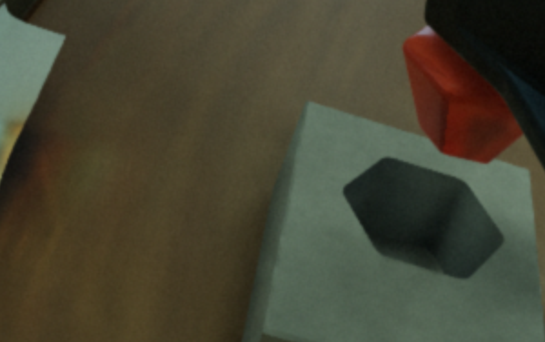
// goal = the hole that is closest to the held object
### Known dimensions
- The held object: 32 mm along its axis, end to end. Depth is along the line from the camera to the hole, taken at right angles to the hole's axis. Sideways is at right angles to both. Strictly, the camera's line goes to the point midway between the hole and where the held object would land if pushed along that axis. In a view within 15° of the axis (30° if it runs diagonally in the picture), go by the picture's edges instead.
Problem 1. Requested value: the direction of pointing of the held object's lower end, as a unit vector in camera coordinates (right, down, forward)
[-0.21, 0.80, 0.56]

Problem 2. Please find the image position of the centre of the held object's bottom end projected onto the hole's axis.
[465, 129]

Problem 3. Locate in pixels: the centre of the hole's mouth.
[424, 214]

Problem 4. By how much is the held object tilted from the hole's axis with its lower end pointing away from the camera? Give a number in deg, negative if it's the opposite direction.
-1

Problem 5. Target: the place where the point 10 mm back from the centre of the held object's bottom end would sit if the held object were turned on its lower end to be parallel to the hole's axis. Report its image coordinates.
[485, 91]

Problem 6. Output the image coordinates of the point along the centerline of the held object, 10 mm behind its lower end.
[480, 89]

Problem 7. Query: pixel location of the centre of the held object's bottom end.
[462, 137]

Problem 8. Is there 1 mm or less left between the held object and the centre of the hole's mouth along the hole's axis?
no

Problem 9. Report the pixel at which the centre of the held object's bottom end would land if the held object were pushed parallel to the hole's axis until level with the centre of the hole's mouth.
[420, 222]

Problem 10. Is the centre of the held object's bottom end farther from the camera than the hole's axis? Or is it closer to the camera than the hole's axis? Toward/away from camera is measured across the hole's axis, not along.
closer

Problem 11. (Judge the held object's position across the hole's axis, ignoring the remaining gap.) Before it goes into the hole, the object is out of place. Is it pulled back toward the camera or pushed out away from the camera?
Pulled back

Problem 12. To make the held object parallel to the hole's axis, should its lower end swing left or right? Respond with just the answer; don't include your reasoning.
left

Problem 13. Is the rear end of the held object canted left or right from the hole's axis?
left
